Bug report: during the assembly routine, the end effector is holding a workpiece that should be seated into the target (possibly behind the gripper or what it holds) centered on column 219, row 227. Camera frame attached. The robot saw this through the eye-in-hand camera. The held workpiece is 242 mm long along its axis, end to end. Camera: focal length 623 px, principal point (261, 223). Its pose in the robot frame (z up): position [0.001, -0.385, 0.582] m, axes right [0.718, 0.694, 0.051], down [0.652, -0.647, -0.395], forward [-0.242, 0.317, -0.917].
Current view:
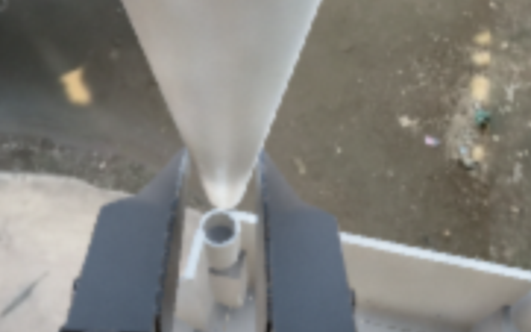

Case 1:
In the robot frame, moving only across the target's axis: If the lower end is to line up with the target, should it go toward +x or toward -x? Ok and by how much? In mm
1.7 mm -x
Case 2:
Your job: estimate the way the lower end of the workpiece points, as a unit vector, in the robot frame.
[-0.27, 0.26, -0.93]
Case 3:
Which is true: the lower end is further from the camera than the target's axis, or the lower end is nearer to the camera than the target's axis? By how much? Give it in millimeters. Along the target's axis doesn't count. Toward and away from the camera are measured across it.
0.1 mm further
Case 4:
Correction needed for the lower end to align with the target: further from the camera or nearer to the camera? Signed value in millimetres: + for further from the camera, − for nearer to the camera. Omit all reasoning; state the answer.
-0.1
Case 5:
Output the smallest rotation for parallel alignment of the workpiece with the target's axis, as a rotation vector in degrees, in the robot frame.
[-15, -16, 0]
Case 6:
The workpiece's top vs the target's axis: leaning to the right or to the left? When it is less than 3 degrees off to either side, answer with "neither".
neither
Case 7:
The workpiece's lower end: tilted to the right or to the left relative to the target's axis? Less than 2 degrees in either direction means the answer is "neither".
neither
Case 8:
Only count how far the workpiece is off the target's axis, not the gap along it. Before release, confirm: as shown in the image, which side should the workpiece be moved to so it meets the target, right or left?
Left
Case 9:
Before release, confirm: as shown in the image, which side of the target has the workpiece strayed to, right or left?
Right
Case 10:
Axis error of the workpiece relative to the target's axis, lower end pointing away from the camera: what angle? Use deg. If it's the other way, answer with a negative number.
22
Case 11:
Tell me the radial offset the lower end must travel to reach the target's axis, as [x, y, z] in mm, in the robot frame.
[-1.7, -1.9, 0.0]
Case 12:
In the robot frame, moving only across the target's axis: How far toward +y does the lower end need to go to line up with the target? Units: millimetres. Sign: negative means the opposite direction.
-1.9
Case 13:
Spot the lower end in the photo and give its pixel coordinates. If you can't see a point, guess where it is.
(224, 191)
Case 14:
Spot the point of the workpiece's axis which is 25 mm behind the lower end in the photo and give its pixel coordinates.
(224, 185)
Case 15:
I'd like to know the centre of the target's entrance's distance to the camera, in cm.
28.0 cm
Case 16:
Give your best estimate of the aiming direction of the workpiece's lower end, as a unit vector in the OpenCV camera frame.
[-0.06, 0.02, 1.00]
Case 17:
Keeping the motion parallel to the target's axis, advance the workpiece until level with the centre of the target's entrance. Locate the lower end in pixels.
(225, 227)
